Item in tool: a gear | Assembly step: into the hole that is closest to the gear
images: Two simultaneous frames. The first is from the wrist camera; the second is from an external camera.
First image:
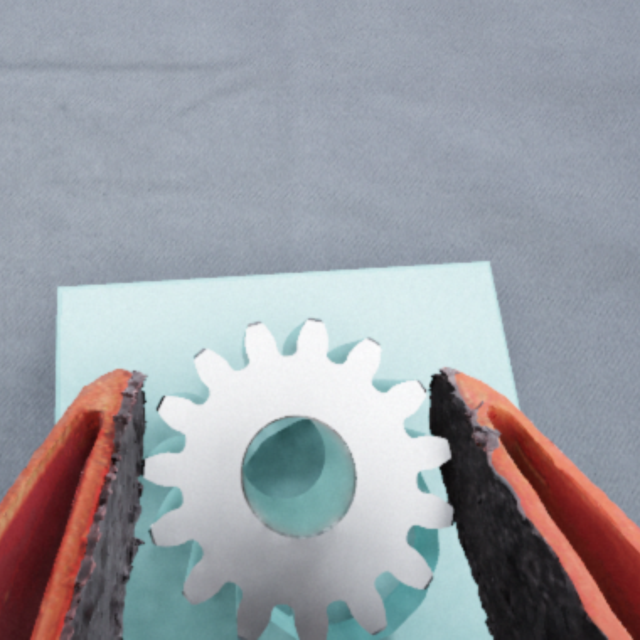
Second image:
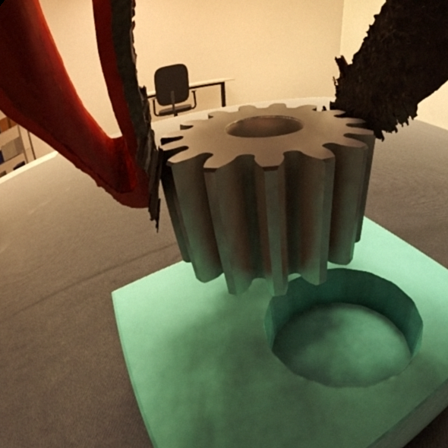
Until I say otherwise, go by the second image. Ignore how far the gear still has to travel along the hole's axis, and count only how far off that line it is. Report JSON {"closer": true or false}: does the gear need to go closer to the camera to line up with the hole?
{"closer": true}
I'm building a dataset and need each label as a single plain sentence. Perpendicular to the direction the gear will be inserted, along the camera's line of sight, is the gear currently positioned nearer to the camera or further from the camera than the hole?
It is positioned further from the camera.
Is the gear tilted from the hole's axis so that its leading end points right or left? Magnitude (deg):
Left, 1 degree
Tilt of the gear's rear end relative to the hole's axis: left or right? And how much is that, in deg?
Right, 1 degree
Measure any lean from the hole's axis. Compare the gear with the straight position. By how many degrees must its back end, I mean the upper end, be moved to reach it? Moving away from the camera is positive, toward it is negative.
+4°
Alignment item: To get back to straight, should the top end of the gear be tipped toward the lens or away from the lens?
The top end should be tipped 4° away from the lens.
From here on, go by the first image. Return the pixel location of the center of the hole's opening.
(333,526)
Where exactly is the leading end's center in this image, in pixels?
(282,452)
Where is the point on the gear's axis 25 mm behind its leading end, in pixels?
(298,474)
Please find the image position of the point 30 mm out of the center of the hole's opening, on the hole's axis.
(369,556)
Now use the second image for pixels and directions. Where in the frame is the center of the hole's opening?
(344,317)
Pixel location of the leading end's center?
(269,231)
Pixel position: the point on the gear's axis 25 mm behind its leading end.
(264,128)
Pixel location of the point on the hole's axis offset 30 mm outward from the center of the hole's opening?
(353,217)
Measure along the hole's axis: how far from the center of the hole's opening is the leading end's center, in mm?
22.8 mm
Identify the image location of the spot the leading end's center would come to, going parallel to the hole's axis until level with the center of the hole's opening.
(277,301)
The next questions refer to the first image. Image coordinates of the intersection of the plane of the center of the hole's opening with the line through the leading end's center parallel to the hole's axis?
(270,448)
